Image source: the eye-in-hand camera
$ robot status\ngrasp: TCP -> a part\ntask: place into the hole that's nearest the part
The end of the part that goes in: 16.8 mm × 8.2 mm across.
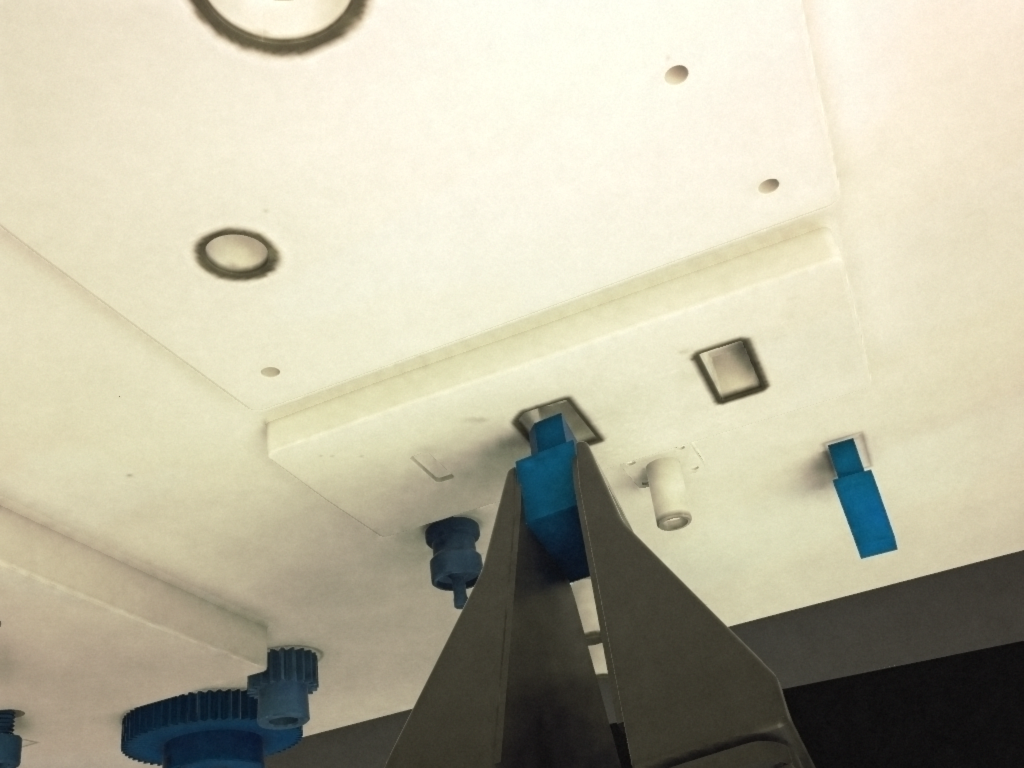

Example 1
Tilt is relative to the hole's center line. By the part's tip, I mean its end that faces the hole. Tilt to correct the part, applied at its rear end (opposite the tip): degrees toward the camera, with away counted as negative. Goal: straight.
-15.4°
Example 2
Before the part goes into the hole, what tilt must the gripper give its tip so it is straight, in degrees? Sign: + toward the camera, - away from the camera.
+15.4°
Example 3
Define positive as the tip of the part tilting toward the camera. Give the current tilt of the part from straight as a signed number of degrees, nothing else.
-15.4
